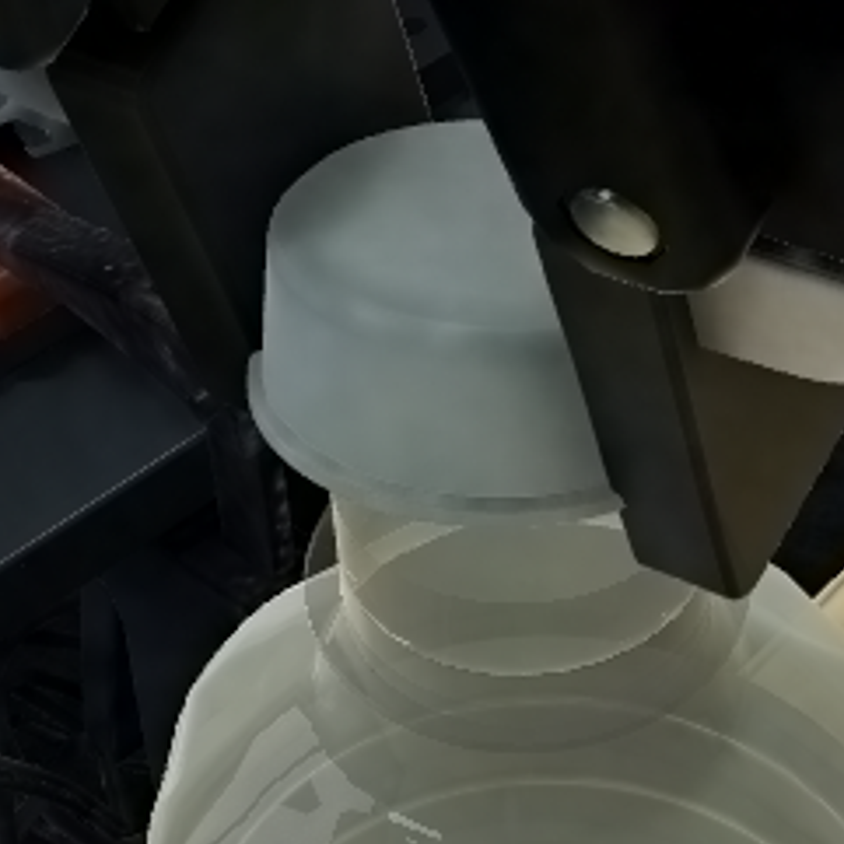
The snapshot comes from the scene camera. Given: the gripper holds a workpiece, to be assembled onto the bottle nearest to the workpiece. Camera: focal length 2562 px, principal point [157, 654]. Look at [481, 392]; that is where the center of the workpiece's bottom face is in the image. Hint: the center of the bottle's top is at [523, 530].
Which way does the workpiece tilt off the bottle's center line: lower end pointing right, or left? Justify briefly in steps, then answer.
Lower end at [481, 392]
10 mm back along its center line: [492, 252]
If it were straight, that would be at [474, 273]
The difference has a component of 18.2 px right
At about 16.88 px/mm, that's 18.2 / 16.88 = 1.1 mm
Its back end leans asin(1.1 / 10) = 6° that way, so its lower end points left
Answer: left
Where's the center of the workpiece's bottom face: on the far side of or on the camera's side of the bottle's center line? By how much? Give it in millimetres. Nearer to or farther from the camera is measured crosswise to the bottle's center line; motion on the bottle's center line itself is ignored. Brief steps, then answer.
Lower end at [481, 392], bottle at [523, 530]
Gap along the axis ≈ 15.6 mm
Pushed straight on, it lands at [491, 557]
Its miss has a component of 25.0 px towards the camera
Scale that way ≈ 11.11 px/mm
Offset = 25.0 / 11.11 = 2.3 mm
Answer: camera's side, 2.3 mm
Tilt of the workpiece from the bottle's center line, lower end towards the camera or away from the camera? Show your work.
If it were straight, the workpiece would be seen about 45° from end-on
It's seen about 57° from end-on
Its back end leans 57 - 45 = 12° away from the camera, so its lower end points towards the camera
Answer: towards
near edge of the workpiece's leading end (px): [493, 531]
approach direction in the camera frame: [0.14, 0.63, 0.76]
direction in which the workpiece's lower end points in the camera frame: [0.02, 0.78, 0.63]
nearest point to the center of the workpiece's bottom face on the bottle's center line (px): [515, 364]
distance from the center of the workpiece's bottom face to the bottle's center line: 3.1 mm
